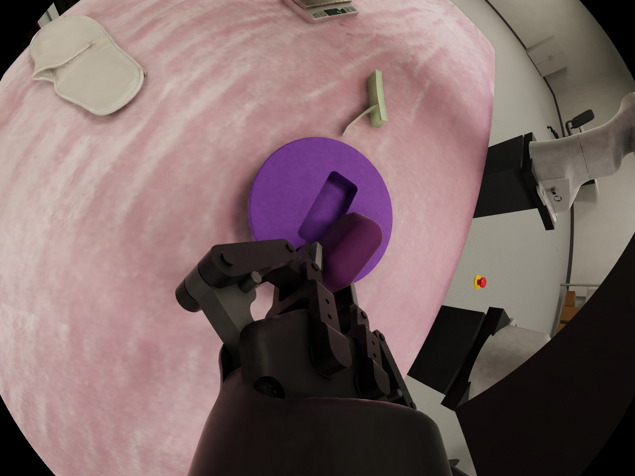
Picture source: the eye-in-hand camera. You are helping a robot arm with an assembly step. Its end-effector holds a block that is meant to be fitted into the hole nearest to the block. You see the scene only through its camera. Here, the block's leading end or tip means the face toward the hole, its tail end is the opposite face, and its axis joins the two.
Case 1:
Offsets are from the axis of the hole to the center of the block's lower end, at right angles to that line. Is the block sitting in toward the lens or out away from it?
in
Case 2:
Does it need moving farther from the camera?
Yes.
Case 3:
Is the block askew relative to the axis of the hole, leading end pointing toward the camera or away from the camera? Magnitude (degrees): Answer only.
Toward, 3°
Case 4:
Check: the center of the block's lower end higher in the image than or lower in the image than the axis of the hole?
Lower
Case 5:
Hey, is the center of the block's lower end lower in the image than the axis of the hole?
Yes
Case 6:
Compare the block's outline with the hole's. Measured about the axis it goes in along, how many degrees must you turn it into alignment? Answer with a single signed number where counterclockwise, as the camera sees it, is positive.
+14 degrees
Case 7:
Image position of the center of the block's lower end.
(331, 252)
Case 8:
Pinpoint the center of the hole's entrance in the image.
(329, 209)
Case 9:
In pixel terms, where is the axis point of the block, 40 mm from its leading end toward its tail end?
(359, 252)
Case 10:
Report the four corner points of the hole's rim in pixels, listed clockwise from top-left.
(332, 168), (359, 187), (326, 253), (295, 234)
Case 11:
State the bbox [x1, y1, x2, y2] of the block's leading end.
[292, 212, 364, 294]
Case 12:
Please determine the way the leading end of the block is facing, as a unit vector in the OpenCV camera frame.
[-0.41, 0.05, 0.91]
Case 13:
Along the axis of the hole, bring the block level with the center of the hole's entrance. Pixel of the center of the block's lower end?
(330, 252)
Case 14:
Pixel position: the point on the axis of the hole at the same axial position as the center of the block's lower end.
(330, 208)
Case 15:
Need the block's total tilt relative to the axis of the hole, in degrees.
3°
